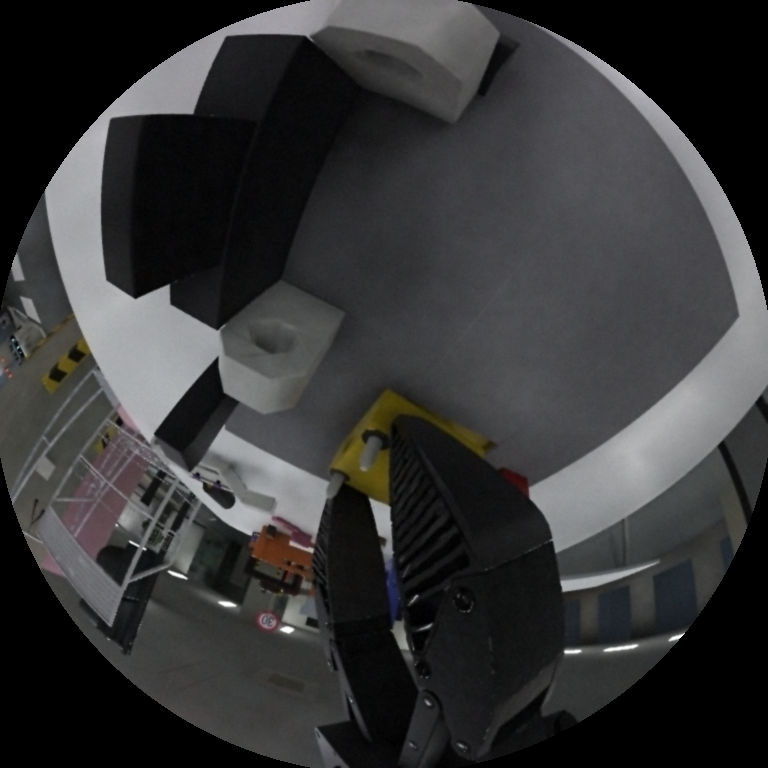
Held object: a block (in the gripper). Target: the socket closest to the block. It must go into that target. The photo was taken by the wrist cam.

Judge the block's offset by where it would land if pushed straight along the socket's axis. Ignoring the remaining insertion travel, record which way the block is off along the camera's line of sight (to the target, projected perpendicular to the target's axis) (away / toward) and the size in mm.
Toward, 9.6 mm

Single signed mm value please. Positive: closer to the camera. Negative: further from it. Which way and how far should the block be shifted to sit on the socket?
-9.6

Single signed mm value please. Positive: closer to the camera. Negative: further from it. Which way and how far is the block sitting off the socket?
9.6

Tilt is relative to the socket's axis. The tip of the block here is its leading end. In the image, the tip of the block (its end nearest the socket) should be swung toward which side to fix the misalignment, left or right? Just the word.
left

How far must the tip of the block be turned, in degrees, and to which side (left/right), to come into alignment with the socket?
7 degrees, left

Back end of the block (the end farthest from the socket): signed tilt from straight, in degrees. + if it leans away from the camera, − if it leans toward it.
-2°

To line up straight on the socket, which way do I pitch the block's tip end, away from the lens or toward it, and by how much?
Toward the lens, 2°

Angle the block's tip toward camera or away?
toward

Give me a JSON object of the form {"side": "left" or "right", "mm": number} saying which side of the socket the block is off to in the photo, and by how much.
{"side": "left", "mm": 8.0}

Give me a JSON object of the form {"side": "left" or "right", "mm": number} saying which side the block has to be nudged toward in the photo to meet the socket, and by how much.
{"side": "right", "mm": 8.0}
